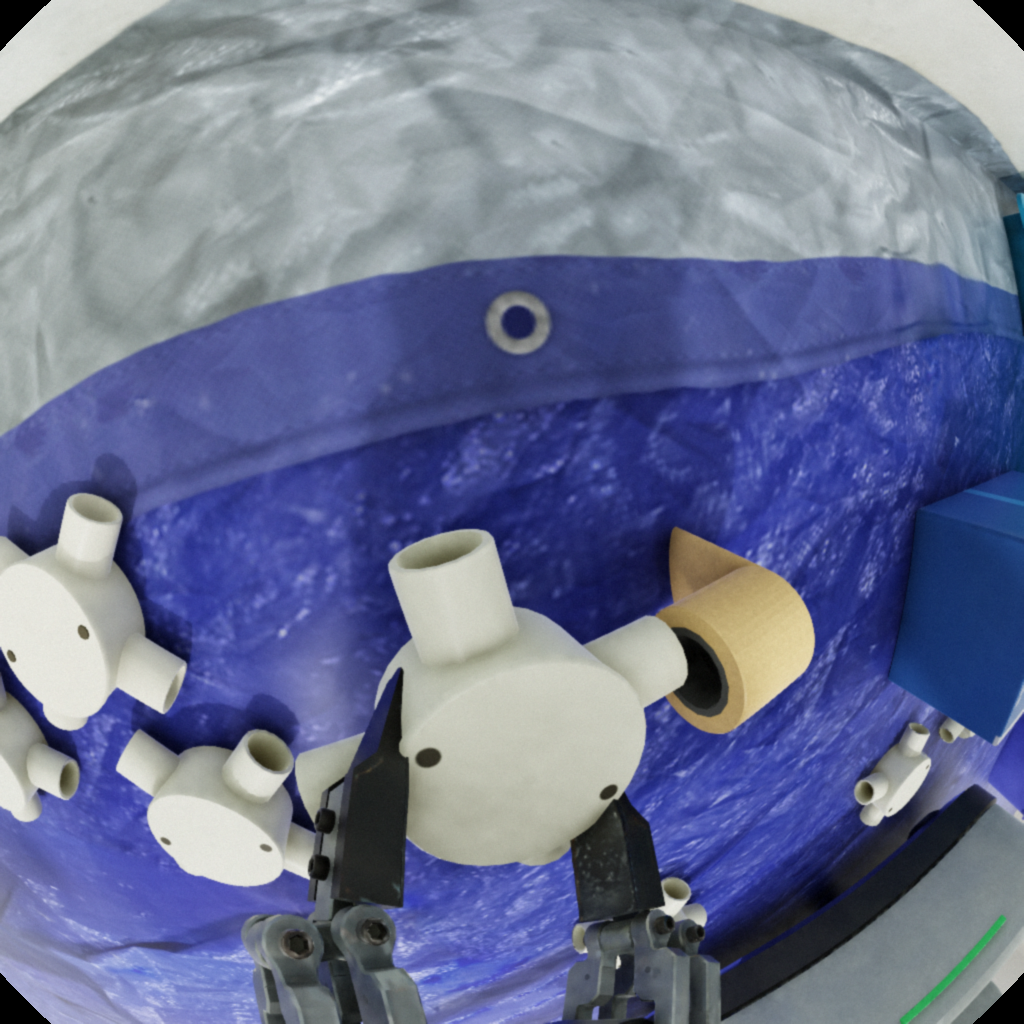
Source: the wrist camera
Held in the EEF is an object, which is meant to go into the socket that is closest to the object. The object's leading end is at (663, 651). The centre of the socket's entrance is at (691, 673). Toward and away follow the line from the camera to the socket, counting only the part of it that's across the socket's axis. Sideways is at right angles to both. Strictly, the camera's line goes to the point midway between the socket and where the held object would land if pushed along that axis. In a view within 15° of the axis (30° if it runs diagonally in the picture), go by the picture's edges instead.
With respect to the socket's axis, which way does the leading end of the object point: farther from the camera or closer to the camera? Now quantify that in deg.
4.9° closer

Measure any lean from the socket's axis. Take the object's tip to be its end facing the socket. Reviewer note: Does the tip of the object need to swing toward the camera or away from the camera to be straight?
The tip needs to swing 4.9° away from the camera.

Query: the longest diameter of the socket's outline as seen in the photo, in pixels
81

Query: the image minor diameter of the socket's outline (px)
46

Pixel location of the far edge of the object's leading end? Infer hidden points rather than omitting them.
(649, 660)

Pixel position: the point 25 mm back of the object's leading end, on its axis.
(593, 687)

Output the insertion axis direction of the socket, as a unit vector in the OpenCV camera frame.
[0.89, -0.28, 0.36]

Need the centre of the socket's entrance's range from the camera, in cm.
15.0 cm

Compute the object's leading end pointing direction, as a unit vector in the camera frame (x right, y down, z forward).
[0.91, -0.31, 0.28]

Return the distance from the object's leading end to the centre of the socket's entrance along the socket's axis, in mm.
4.2

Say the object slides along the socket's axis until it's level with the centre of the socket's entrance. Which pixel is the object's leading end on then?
(673, 645)

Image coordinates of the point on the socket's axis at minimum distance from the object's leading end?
(681, 679)
